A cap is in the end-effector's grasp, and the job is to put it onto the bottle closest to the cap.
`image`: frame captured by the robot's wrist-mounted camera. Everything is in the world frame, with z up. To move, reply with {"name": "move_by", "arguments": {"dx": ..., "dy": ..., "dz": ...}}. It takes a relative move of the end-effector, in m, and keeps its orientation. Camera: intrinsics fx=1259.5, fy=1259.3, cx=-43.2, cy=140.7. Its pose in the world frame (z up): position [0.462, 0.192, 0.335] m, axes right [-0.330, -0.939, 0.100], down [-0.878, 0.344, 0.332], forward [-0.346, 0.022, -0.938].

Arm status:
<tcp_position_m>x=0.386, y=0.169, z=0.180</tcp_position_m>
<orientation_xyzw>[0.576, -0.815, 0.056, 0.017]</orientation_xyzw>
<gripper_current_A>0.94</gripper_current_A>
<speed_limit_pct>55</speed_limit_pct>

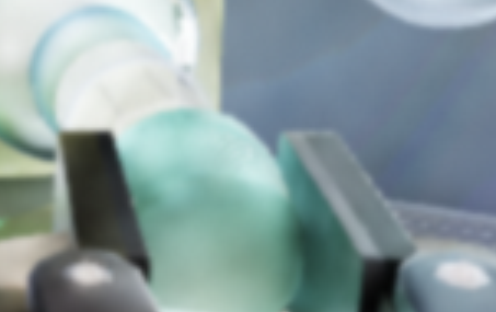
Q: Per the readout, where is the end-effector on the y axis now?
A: 0.169
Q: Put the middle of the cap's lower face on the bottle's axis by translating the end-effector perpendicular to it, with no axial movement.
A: {"name": "move_by", "arguments": {"dx": 0.000, "dy": 0.000, "dz": 0.000}}
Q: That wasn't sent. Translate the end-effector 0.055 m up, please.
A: {"name": "move_by", "arguments": {"dx": 0.000, "dy": 0.000, "dz": 0.055}}
